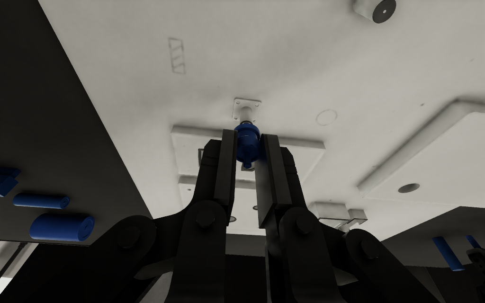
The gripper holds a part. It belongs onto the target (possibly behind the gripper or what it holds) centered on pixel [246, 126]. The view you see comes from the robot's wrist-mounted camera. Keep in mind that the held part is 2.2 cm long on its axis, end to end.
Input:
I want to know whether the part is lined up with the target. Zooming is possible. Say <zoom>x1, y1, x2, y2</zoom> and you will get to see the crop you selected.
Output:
<zoom>180, 90, 280, 190</zoom>
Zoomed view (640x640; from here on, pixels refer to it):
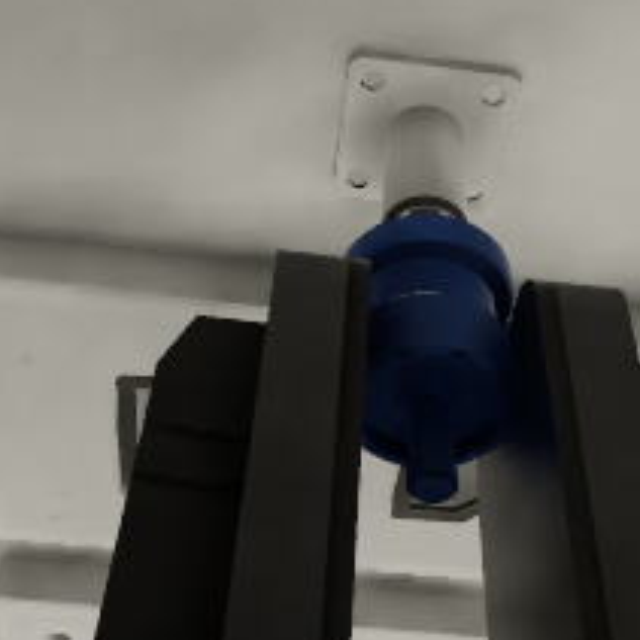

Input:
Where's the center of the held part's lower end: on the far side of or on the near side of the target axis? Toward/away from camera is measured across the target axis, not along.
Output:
Near side

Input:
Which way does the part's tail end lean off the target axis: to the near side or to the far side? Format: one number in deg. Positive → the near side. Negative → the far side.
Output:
1

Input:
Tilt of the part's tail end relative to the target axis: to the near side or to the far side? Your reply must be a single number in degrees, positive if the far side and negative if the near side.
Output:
-1

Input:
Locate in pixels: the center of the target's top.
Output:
(425, 234)

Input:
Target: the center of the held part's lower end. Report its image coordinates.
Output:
(424, 279)

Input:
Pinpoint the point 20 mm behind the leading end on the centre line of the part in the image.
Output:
(428, 464)

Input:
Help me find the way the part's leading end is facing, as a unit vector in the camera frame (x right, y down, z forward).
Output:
[0.00, -0.72, 0.69]

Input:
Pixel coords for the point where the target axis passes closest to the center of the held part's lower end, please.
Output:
(426, 341)

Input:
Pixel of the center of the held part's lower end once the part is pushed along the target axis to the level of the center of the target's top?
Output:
(423, 172)
